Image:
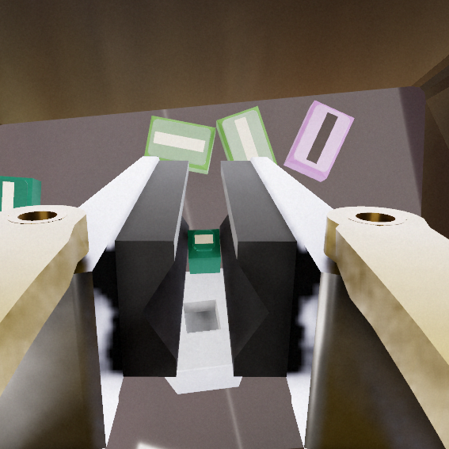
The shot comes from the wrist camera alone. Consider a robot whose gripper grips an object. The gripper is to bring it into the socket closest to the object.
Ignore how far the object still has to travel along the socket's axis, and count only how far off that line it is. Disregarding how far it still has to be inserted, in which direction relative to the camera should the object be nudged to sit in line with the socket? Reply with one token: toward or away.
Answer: away

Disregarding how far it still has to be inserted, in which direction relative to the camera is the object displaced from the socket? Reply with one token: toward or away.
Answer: toward

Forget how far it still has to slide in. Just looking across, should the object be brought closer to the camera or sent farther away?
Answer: farther away

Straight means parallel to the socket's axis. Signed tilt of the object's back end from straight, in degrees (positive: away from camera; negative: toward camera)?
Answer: -10°

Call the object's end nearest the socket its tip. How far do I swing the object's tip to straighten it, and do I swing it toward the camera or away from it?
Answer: 10°, toward the camera

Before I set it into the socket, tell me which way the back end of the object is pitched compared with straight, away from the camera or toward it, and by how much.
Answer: Toward the camera by 10°

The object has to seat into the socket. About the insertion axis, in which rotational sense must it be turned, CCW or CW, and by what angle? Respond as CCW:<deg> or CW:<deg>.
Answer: CCW:5

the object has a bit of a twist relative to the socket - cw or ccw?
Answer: cw
